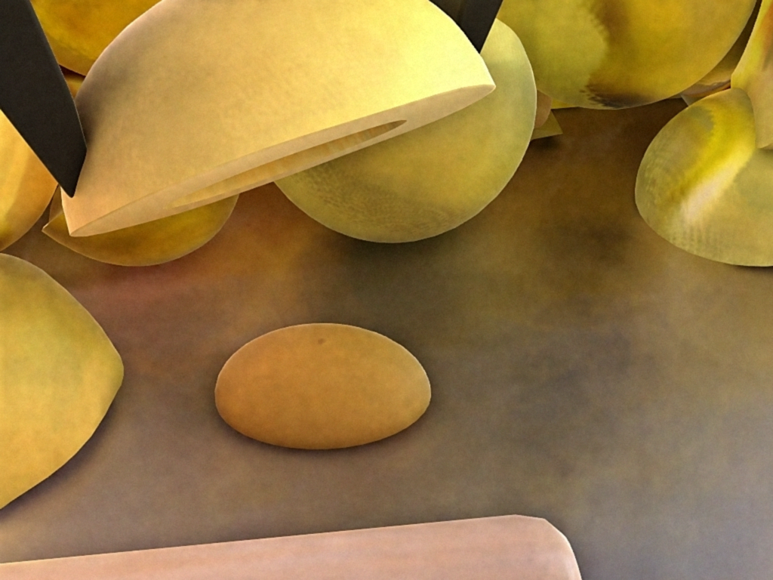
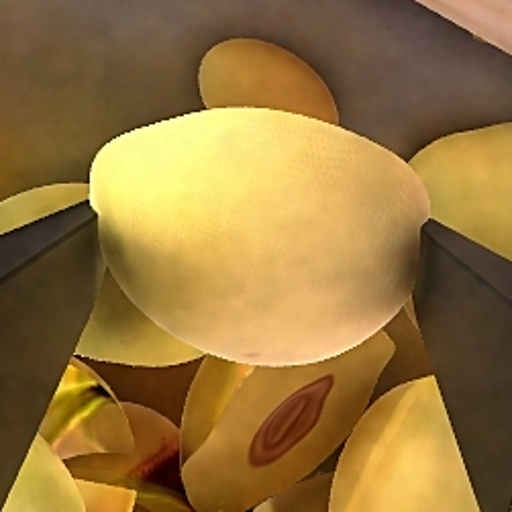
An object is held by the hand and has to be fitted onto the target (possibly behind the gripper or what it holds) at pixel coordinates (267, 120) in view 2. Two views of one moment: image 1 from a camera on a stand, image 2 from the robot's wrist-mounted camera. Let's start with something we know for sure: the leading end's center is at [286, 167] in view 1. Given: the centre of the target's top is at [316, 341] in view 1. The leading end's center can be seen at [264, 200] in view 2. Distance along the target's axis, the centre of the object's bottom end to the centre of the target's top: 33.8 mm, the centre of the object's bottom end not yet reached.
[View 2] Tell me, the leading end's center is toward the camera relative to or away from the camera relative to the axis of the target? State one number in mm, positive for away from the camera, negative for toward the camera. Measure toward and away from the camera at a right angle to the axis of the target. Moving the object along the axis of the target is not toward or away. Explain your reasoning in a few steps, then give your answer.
View 2: leading end at [264, 200], target at [267, 120]
View 1: leading end at [286, 167], target at [316, 341]
Let g be the gap along the axis, d the offset away from view 2's camera, and s the offset to the right in view 2
s ≈ -0.9 mm
In view 2 it looks 16.0 mm out along the axis: 0.39 g + 0.92 d + 0.01 s = 16.0
In view 1 it looks 28.1 mm out along the axis: 0.77 g + 0.58 d - 0.26 s = 28.1
Solving: g = 33.9 mm, d = 3.0 mm
Final answer: 3.0
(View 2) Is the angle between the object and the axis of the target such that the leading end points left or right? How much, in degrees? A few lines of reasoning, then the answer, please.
Leading end at [264, 200]
20 mm back along its center line: [261, 302]
If it were straight, that would be at [264, 259]
The difference has a component of 3.0 px left
At about 5.65 px/mm, that's 3.0 / 5.65 = 0.5 mm
Its tail end leans asin(0.5 / 20) = 1° that way, so its leading end points right
Final answer: right, 1 degree
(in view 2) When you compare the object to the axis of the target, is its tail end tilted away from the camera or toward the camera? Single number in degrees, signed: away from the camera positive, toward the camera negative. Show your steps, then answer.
If it were straight, the object would be seen about 29° from end-on
It's seen about 62° from end-on
Its tail end leans 62 - 29 = 33° away from the camera, so its leading end points toward the camera
Final answer: 33
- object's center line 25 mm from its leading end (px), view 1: [230, 15]
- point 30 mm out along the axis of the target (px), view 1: [293, 197]
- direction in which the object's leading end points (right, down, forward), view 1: [0.33, 0.94, 0.11]
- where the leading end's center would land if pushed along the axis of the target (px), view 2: [264, 131]
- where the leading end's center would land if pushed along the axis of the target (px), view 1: [311, 330]
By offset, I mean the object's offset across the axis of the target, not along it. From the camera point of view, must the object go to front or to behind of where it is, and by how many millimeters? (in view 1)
To front, 3.2 mm
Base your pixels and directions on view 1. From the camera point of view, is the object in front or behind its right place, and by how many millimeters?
Behind, 3.2 mm
